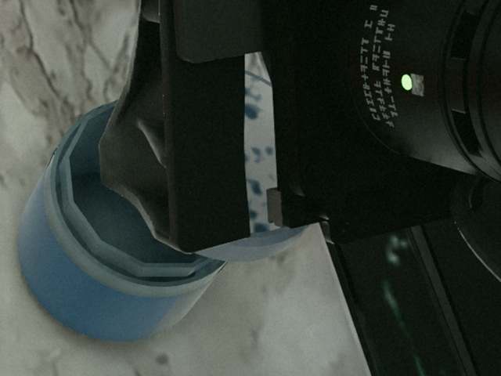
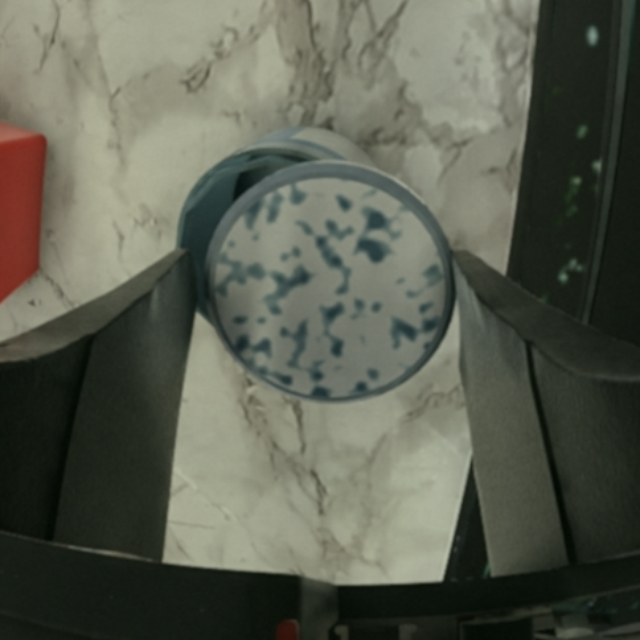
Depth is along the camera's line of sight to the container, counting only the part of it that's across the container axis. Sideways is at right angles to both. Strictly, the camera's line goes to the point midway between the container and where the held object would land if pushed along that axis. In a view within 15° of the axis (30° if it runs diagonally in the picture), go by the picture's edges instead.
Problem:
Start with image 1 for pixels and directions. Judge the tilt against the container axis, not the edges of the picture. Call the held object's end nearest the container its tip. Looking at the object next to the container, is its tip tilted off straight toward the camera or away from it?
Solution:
Its tip is tilted off toward the camera.
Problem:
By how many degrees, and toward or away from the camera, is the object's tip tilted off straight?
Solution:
8 degrees, toward the camera.
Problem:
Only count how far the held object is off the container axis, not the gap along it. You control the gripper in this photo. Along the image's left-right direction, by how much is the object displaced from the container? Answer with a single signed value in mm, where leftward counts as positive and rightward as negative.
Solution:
-12.9 mm
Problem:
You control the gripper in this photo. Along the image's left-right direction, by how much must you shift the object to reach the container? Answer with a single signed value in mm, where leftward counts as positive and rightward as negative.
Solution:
+12.9 mm
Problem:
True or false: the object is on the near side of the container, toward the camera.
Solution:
False
